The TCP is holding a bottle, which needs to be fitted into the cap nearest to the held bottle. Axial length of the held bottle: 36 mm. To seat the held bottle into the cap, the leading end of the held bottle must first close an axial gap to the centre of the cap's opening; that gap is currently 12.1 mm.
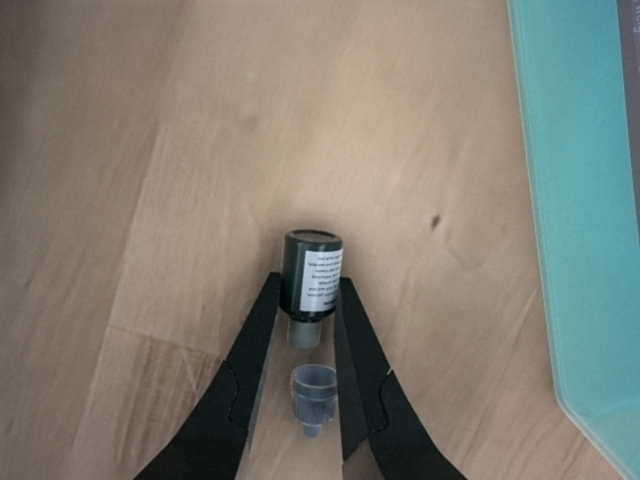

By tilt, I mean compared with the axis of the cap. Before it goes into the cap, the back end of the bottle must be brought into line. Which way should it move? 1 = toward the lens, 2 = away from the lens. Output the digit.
2
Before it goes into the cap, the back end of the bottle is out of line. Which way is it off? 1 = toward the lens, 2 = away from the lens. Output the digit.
1
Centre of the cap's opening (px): (316, 375)
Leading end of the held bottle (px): (303, 340)
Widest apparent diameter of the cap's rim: 43 px
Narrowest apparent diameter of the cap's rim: 20 px
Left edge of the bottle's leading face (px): (286, 338)
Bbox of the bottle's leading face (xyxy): [286, 333, 319, 348]
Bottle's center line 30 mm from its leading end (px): (312, 253)
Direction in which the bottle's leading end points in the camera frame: [-0.10, 0.96, 0.24]
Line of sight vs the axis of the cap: 63.0 degrees
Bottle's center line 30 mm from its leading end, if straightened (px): (310, 252)
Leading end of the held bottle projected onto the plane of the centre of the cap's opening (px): (300, 374)
